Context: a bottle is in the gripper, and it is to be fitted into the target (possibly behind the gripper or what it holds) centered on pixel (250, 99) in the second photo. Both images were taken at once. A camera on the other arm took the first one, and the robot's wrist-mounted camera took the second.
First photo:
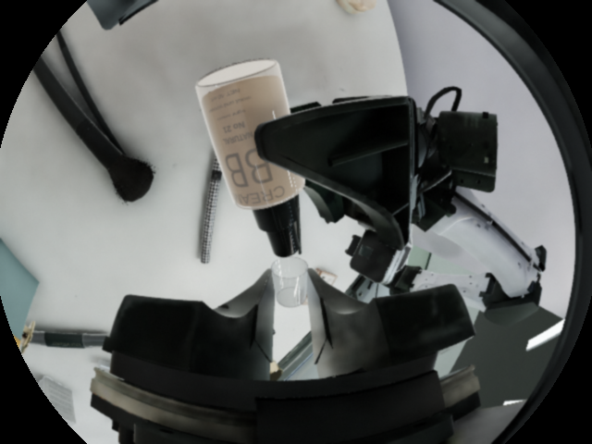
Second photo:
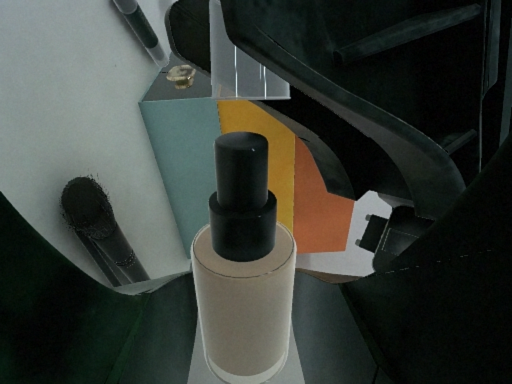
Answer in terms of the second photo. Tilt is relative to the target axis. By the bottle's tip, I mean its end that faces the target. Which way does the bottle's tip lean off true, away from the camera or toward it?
Toward
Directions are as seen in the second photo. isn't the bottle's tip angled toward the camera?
yes
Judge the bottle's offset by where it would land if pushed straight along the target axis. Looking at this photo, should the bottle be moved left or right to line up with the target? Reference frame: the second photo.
It should be moved right.
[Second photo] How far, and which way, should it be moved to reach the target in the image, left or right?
3.0 mm right
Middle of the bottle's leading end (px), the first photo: (286, 249)
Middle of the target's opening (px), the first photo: (289, 266)
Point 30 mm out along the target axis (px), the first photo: (287, 221)
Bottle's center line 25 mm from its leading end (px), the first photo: (275, 213)
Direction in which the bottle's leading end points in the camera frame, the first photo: [0.21, 0.82, 0.53]
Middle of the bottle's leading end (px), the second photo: (241, 138)
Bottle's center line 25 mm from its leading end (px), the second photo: (242, 210)
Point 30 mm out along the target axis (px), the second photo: (252, 199)
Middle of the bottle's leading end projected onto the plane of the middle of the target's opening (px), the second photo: (239, 99)
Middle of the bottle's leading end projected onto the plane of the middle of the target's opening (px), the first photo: (287, 264)
